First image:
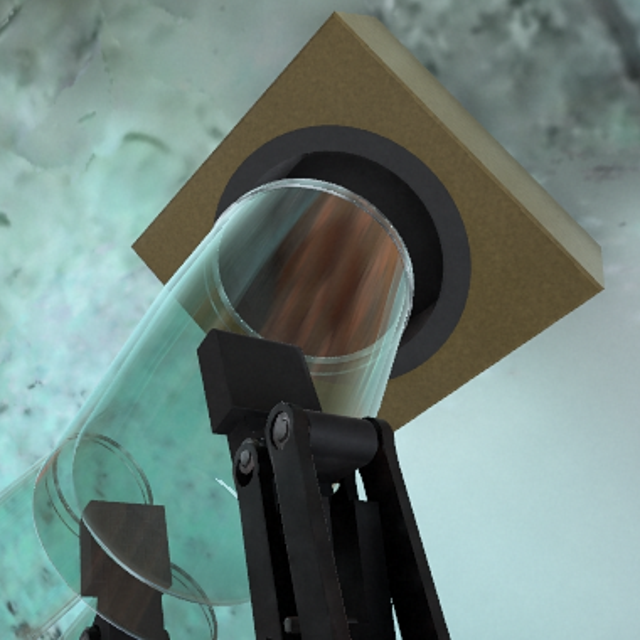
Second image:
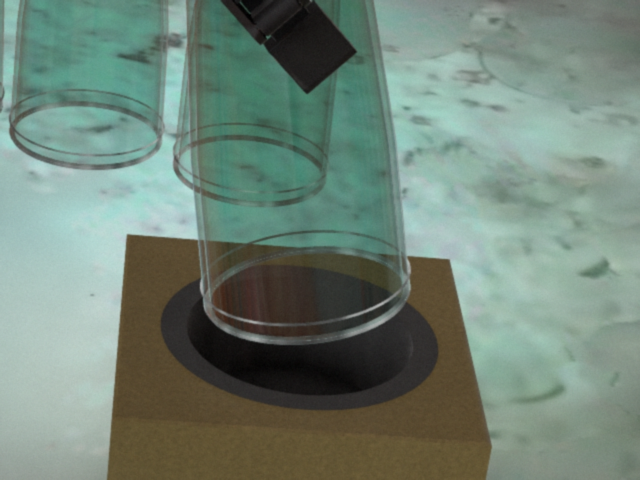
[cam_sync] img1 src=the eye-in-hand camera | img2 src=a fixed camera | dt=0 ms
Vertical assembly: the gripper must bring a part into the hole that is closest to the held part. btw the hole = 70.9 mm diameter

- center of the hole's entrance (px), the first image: [330, 260]
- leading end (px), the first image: [308, 274]
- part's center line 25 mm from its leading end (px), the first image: [286, 315]
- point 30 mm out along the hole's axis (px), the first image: [297, 288]
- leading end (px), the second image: [307, 296]
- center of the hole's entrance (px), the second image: [300, 333]
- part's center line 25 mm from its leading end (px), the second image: [300, 223]
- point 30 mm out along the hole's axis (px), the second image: [310, 248]
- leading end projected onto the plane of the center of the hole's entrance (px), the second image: [303, 327]
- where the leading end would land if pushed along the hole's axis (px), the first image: [320, 264]

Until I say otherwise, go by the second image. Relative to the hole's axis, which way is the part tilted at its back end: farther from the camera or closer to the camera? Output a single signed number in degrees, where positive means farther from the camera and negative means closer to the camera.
2.2

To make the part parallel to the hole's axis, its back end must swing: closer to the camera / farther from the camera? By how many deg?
2.2° closer

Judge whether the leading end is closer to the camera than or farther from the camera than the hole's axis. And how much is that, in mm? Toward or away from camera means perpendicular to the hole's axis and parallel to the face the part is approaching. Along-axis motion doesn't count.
3.9 mm farther

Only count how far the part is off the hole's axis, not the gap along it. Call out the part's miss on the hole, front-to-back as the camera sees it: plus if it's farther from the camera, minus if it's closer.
+3.9 mm

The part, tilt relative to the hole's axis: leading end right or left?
right

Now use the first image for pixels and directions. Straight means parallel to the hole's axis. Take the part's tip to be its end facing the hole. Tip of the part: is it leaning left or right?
Left.

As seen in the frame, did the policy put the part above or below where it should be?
Below

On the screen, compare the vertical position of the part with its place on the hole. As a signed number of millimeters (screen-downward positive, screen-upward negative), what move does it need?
-2.0 mm
